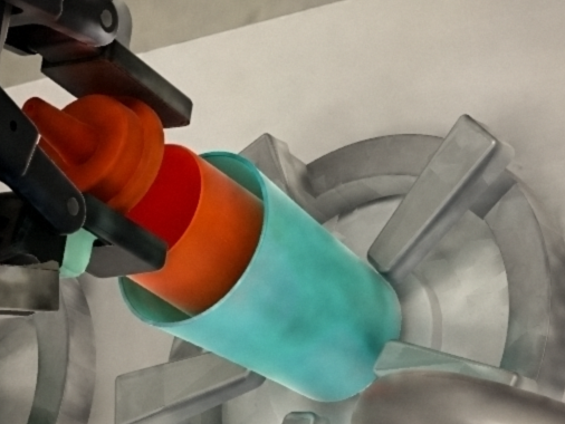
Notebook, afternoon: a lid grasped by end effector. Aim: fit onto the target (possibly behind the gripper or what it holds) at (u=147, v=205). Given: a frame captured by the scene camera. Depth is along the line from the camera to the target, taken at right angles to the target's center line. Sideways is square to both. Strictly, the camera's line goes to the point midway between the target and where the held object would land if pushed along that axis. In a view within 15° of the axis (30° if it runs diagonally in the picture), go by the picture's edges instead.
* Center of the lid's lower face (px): (105, 164)
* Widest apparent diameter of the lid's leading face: 145 px
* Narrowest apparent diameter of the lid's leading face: 98 px
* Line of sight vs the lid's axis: 47°
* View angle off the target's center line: 49°
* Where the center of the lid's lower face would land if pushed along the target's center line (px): (151, 194)

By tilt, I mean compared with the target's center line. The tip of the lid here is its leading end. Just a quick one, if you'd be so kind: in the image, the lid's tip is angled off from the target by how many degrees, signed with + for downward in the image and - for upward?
+4°

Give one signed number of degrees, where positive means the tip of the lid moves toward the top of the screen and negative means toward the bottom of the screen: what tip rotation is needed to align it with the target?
4

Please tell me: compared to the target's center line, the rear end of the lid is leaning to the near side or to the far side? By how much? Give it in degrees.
3° to the near side

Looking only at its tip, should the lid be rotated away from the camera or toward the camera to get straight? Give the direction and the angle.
Toward the camera, 3°

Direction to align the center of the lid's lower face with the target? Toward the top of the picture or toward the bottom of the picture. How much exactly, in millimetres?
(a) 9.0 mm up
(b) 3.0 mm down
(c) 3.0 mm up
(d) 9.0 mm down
b

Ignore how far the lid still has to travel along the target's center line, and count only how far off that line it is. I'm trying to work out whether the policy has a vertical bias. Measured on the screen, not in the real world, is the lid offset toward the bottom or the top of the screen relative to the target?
Top
